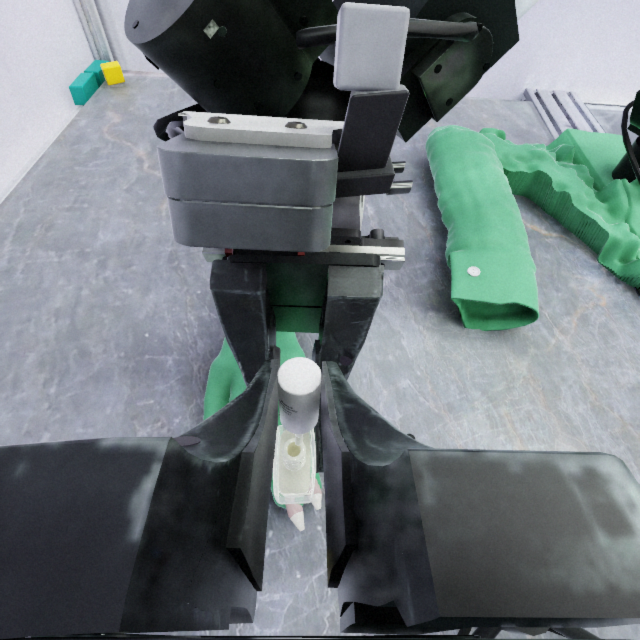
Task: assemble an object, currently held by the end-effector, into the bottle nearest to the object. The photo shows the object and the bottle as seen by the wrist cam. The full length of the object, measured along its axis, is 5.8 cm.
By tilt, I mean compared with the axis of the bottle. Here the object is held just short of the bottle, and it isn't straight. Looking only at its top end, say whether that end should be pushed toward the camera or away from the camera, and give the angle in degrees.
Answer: Toward the camera, 4°
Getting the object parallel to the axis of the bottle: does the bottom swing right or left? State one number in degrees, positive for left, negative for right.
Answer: 0
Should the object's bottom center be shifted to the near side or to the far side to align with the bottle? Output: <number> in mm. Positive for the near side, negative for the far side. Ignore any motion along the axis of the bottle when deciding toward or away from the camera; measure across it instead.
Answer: 0.0
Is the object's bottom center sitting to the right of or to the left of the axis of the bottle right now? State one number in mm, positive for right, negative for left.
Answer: +2.3
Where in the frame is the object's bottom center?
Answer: [299, 443]
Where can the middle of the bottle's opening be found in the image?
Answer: [293, 449]
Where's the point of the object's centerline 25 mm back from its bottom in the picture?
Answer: [299, 418]
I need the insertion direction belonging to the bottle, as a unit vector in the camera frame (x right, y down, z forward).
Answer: [-0.05, 0.59, 0.81]
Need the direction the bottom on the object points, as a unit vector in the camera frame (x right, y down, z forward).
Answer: [-0.04, 0.65, 0.76]
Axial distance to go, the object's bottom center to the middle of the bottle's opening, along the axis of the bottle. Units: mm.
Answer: 7.9 mm
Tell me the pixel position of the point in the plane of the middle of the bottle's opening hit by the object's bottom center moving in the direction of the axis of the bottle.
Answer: [298, 448]
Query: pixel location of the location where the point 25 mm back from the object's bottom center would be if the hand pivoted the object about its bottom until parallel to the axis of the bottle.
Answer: [299, 422]
